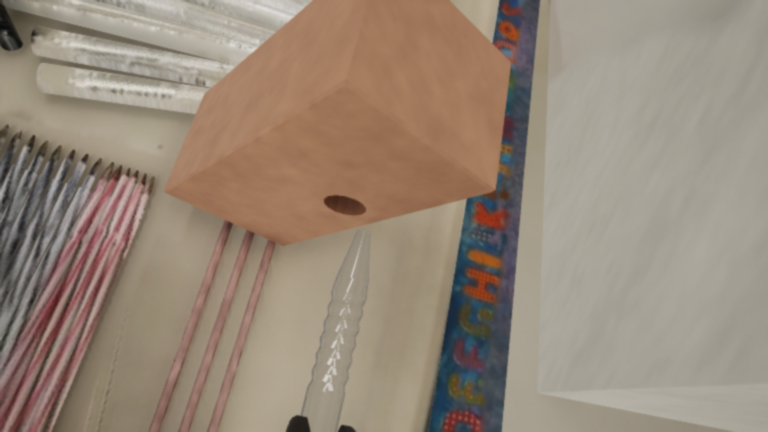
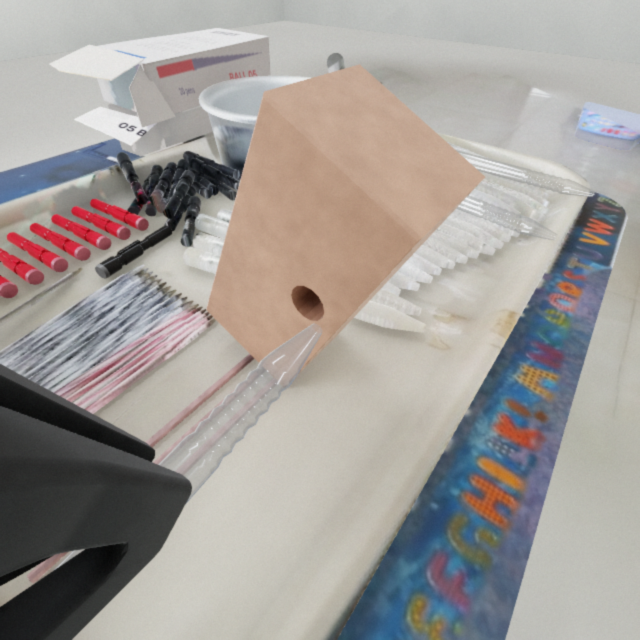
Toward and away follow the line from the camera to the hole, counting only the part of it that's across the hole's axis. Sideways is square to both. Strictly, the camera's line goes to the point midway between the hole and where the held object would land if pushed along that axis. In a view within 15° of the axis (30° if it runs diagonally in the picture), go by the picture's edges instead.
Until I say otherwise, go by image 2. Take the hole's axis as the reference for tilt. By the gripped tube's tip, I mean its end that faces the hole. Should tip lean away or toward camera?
away

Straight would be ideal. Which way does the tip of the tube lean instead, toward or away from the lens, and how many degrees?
Toward the lens, 4°

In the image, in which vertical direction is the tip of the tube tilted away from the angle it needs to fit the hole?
Up

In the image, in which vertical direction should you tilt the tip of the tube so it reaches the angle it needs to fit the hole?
Down

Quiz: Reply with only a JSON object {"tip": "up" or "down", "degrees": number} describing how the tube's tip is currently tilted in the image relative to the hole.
{"tip": "up", "degrees": 4}

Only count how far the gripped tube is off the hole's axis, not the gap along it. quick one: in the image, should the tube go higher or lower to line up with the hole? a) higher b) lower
a

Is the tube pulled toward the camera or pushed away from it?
pulled

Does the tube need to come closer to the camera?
No.

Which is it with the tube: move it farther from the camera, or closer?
Move it farther from the camera, 2.3 mm.
